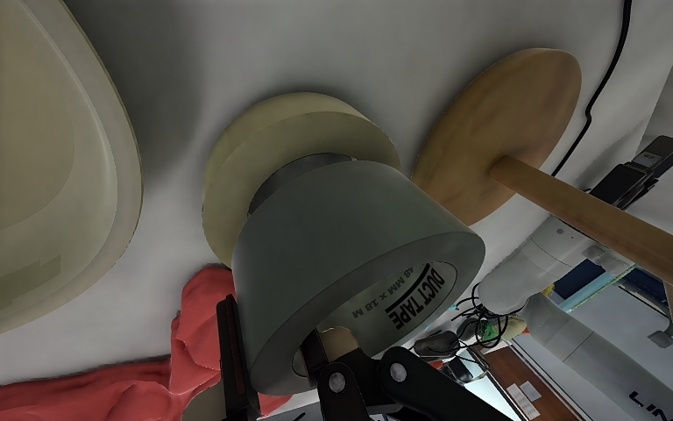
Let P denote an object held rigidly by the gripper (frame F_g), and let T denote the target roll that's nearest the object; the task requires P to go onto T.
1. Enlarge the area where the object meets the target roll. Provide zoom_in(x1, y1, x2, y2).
zoom_in(70, 0, 480, 410)
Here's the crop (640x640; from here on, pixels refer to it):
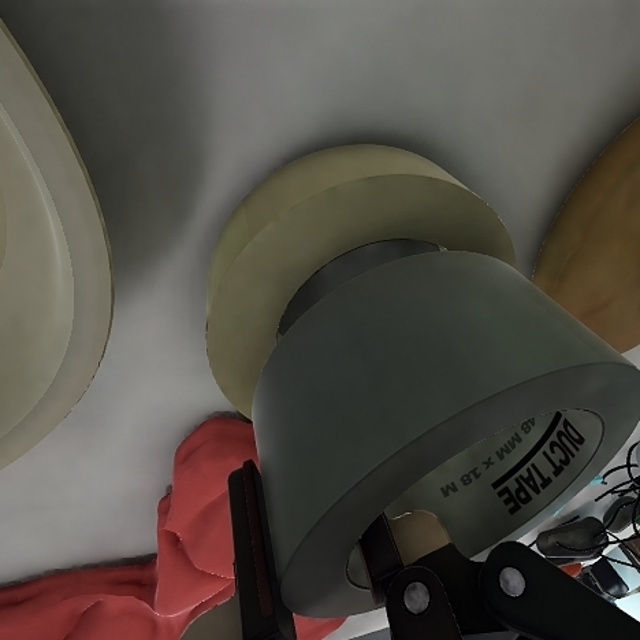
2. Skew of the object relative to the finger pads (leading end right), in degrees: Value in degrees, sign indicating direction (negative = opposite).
1
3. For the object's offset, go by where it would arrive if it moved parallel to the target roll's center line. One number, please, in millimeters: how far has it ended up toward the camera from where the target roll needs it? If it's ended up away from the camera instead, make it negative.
-10 mm
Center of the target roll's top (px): (385, 336)
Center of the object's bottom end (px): (412, 384)
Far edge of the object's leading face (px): (446, 443)
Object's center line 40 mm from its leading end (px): (470, 487)
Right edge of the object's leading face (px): (536, 311)
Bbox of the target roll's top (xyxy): [205, 173, 517, 439]
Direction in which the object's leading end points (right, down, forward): [-0.41, -0.60, 0.68]
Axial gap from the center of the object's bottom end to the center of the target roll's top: 17 mm
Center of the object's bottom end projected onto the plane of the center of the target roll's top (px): (394, 352)
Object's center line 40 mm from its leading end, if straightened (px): (470, 486)
